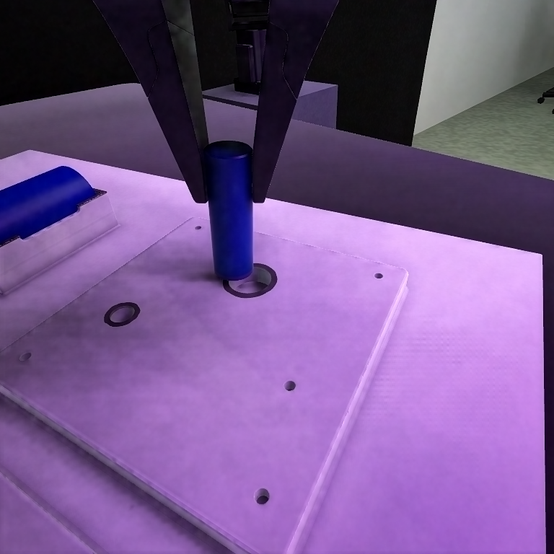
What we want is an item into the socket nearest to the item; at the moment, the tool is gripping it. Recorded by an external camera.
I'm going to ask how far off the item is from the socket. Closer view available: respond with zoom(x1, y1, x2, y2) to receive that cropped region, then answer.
zoom(130, 140, 330, 340)
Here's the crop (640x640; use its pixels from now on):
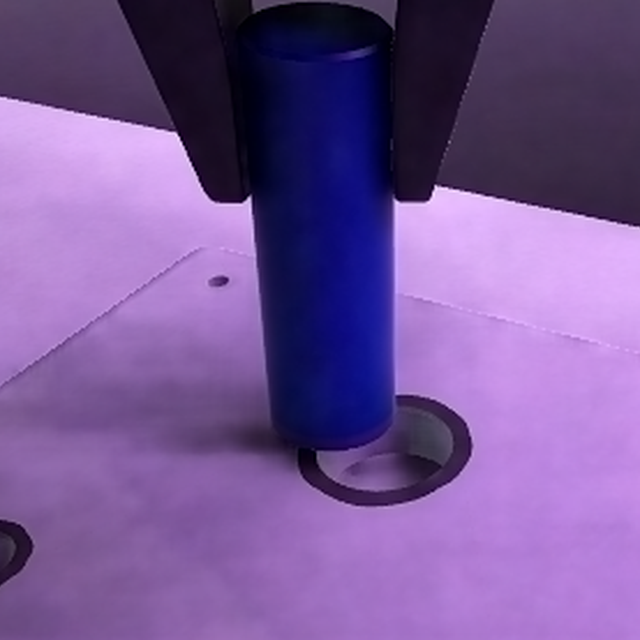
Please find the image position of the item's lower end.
(333, 415)
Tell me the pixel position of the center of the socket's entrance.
(384, 446)
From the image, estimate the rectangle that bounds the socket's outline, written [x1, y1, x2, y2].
[316, 405, 453, 490]
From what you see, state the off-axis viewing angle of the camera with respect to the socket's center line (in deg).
52 degrees
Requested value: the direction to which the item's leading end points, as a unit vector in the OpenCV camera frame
[-0.04, 0.78, 0.63]
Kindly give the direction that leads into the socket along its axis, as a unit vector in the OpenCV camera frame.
[0.05, 0.79, 0.62]
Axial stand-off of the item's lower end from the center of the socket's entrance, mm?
1.9 mm
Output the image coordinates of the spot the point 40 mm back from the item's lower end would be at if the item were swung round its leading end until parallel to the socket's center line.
(286, 113)
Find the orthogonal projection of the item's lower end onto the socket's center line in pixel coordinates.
(383, 434)
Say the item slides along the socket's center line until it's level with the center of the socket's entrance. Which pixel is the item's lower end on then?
(334, 427)
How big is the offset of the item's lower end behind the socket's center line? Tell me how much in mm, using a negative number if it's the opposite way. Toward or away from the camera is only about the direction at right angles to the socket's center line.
+5.4
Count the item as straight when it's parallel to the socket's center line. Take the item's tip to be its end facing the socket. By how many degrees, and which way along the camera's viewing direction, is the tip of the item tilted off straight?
2° away from the camera
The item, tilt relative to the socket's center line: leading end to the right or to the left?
left
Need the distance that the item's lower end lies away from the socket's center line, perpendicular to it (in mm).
8.0 mm
